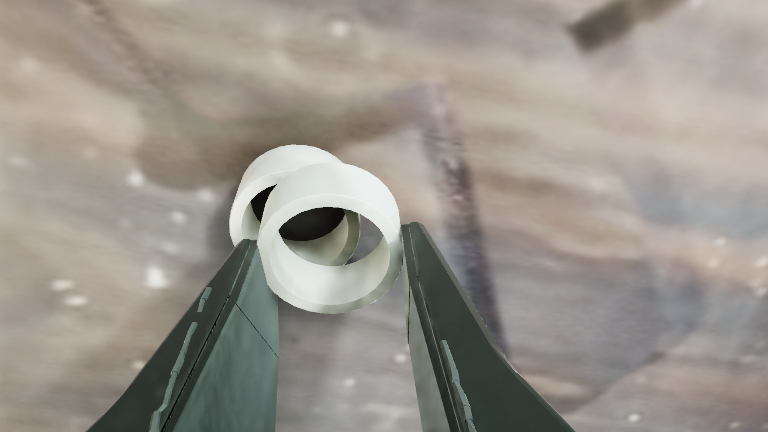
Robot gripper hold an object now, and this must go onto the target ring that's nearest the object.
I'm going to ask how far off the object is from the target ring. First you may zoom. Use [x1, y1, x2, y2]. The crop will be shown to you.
[110, 10, 460, 360]
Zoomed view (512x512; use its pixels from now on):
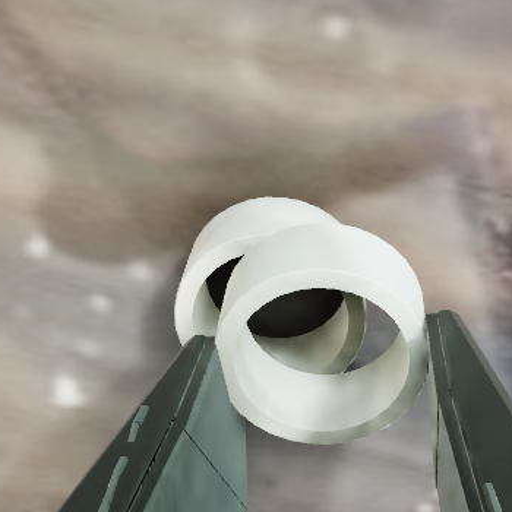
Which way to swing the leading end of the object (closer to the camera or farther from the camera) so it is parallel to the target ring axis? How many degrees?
3° farther
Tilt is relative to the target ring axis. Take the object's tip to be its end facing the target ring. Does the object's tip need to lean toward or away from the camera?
It needs to lean away from the camera.
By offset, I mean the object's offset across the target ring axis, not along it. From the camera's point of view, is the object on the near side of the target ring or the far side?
The near side.
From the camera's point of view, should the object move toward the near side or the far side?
Toward the far side.
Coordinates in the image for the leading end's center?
(324, 310)
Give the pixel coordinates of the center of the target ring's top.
(270, 321)
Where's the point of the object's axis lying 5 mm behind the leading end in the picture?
(323, 336)
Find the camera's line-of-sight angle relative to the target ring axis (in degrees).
31
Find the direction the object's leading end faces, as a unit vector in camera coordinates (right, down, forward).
[-0.04, -0.53, 0.85]
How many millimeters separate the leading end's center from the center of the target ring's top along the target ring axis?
2.6 mm
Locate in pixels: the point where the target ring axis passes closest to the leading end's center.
(269, 333)
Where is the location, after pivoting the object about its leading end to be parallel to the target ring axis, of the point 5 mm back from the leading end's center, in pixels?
(323, 334)
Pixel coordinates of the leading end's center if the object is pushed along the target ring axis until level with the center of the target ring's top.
(325, 298)
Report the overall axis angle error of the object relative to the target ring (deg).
3
